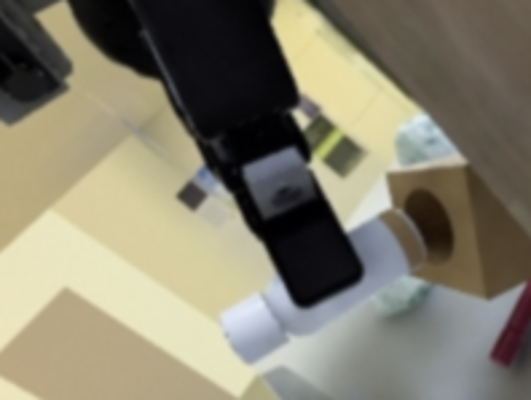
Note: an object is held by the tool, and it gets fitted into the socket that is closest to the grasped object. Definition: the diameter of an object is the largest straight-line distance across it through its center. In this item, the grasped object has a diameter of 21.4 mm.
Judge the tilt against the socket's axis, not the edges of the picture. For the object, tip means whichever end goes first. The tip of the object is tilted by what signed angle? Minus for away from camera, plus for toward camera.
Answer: +12.2°
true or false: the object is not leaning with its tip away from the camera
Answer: true
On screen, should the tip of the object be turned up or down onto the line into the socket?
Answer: down
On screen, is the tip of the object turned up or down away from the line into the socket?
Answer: up
